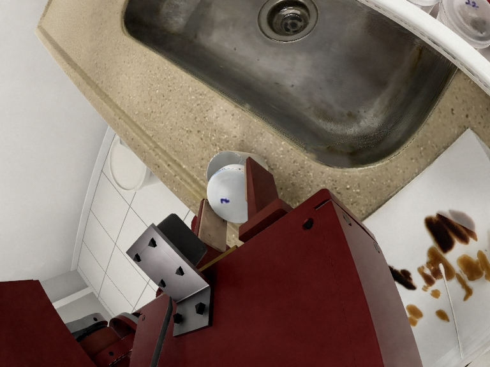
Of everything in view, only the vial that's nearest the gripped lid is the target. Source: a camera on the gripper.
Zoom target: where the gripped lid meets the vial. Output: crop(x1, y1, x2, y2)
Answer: crop(170, 140, 310, 280)
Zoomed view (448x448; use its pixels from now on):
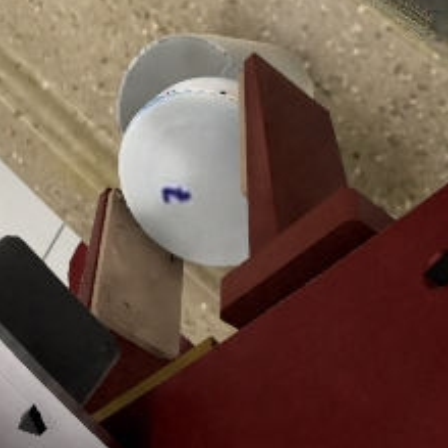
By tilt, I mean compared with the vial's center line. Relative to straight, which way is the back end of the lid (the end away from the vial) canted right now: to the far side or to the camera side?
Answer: Camera side
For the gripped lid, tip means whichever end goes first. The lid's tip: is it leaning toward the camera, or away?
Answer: away
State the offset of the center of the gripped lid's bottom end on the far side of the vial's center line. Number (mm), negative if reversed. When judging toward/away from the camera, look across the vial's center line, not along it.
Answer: -10.0
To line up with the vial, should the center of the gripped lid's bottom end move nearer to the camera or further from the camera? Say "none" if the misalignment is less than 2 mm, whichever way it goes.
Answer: Further
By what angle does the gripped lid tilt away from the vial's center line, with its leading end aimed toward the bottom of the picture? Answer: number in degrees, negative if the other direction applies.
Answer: -14
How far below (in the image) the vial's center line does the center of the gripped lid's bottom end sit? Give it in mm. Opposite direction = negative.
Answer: 14.2
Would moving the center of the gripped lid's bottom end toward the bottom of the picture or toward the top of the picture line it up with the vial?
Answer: Up
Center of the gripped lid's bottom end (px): [218, 166]
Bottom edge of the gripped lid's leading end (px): [247, 247]
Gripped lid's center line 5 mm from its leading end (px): [211, 174]
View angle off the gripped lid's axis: 29 deg
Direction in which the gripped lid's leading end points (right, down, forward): [0.30, -0.33, 0.89]
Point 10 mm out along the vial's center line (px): [162, 117]
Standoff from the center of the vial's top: 7.5 mm
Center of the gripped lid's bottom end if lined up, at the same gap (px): [167, 116]
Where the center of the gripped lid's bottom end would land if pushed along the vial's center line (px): [231, 161]
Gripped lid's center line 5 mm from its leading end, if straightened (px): [208, 169]
